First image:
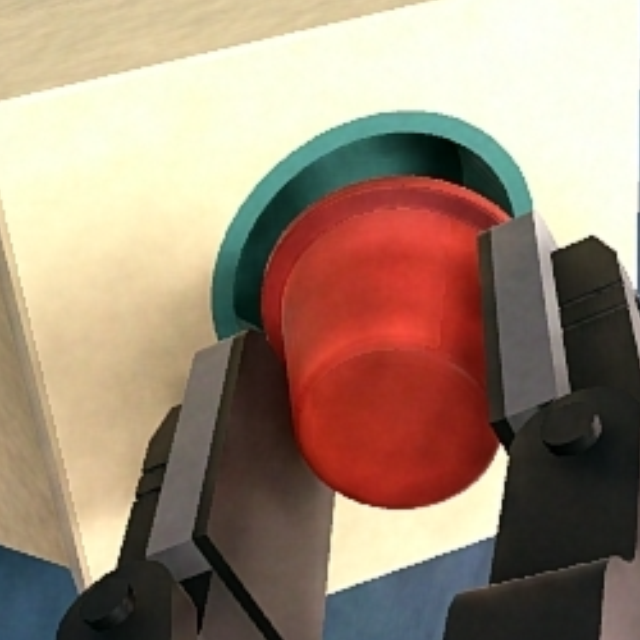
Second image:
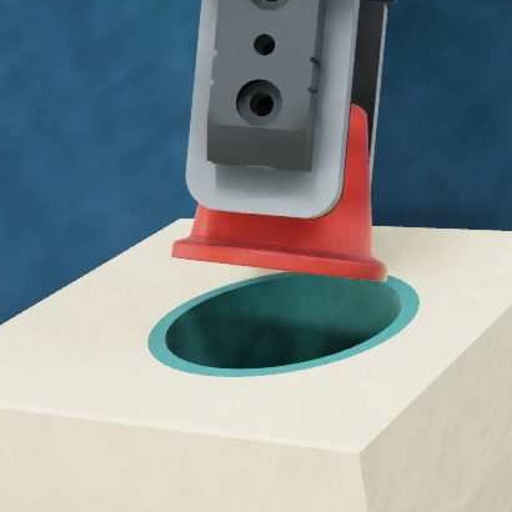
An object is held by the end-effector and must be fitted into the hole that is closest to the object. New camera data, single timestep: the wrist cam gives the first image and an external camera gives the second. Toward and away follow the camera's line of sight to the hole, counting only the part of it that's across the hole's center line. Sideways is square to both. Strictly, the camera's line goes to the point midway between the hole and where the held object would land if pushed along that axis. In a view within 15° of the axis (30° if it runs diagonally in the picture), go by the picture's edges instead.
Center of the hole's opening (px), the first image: (379, 271)
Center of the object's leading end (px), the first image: (404, 301)
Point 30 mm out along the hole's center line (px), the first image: (485, 405)
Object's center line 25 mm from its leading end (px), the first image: (398, 426)
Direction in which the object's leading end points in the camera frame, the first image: [0.02, -0.50, 0.87]
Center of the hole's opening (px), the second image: (283, 318)
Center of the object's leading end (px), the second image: (278, 269)
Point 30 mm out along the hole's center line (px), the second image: (252, 135)
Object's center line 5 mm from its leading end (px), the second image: (282, 237)
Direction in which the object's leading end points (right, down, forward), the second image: [-0.11, 0.99, -0.01]
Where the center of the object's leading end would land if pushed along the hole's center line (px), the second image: (287, 318)
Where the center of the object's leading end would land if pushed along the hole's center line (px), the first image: (377, 267)
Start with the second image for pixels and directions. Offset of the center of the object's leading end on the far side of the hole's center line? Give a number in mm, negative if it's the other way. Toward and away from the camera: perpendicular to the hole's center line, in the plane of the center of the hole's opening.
0
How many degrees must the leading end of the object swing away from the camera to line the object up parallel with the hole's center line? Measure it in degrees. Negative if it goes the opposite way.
+19
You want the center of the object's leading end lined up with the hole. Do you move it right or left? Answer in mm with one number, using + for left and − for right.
+1
